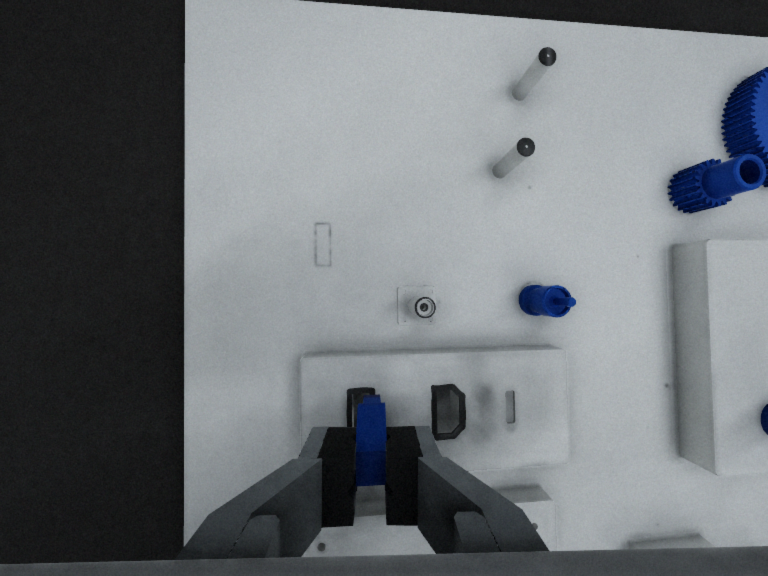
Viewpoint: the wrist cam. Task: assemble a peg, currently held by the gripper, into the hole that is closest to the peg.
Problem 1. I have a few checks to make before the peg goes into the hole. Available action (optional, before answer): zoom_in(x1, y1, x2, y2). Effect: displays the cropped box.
zoom_in(290, 330, 450, 490)
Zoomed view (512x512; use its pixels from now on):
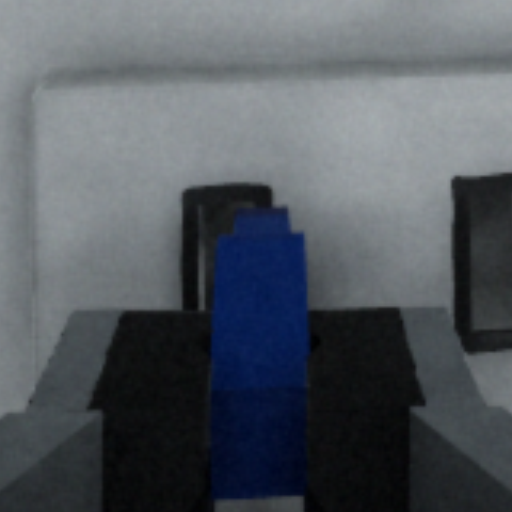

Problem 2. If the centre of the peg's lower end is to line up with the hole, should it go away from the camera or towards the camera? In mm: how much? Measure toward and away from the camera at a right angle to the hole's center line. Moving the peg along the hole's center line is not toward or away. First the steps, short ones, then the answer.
Leading end at (263, 282), hole at (227, 278)
Gap along the axis ≈ 5.7 mm
Pushed straight in, it lands at (262, 259)
Its miss has a component of 16.6 px towards the camera
Scale that way ≈ 7.81 px/mm
Offset = 16.6 / 7.81 = 2.1 mm
So: Away, 2.1 mm

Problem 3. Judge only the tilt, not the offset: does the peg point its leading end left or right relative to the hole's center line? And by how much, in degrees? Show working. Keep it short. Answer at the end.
Leading end at (263, 282)
20 mm back along its center line: (262, 394)
If it were straight, that would be at (269, 389)
The difference has a component of 7.6 px left
At about 10.39 px/mm, that's 7.6 / 10.39 = 0.7 mm
Its back end leans asin(0.7 / 20) = 2° that way, so its leading end points right
So: Right, 2°

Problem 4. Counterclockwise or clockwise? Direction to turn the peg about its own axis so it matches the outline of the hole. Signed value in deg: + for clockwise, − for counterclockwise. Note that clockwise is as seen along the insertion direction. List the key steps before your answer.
Across its leading end, its midline runs from (236, 283) to (290, 281)
Matched to the hole, that would run from (236, 283) to (290, 281)
So it's rolled about 0°
So: 0

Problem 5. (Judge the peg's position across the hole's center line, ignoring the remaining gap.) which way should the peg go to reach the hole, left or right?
left

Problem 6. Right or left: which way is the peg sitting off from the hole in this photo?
right
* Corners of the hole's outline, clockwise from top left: (197, 203), (256, 200), (257, 352), (199, 356)
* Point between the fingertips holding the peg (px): (261, 368)
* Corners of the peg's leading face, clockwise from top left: (235, 208), (288, 206), (291, 356), (238, 359)
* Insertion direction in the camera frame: [-0.08, 0.02, 1.00]
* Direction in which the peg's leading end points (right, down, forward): [-0.04, 0.00, 1.00]
